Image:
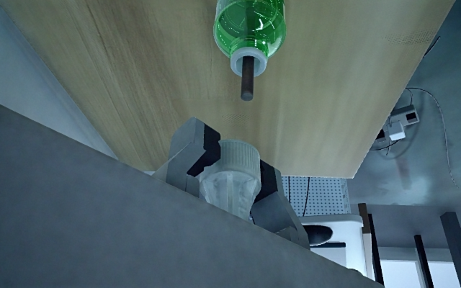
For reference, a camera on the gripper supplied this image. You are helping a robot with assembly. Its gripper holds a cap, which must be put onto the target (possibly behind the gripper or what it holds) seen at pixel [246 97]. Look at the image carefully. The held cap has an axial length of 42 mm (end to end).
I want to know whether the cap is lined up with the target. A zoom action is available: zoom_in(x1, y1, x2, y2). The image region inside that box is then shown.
zoom_in(120, 40, 330, 250)
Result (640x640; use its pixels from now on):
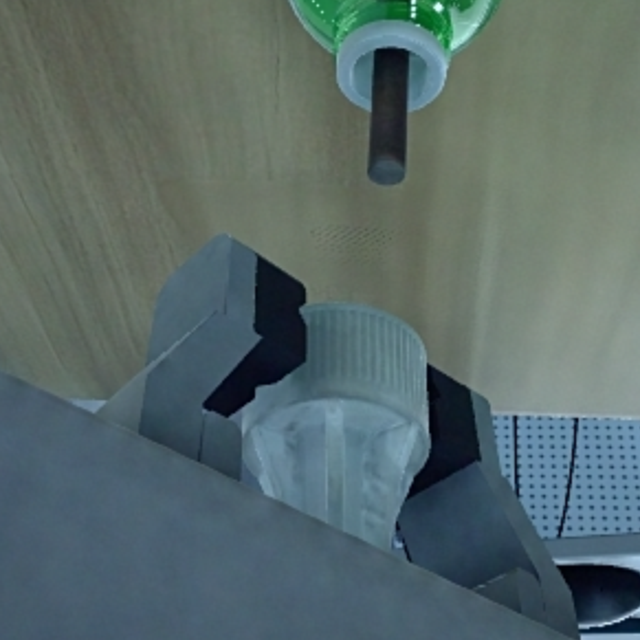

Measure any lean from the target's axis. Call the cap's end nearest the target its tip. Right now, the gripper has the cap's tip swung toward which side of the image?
Left

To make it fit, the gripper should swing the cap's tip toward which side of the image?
Right

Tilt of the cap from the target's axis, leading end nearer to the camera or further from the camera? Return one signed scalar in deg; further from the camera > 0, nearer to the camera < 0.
10

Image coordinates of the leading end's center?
[334, 361]

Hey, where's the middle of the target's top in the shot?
[386, 174]

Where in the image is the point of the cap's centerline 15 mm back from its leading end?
[335, 439]

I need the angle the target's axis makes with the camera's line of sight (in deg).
50

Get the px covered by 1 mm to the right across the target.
5.7

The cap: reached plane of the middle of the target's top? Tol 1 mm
no

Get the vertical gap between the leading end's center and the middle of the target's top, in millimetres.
37.8
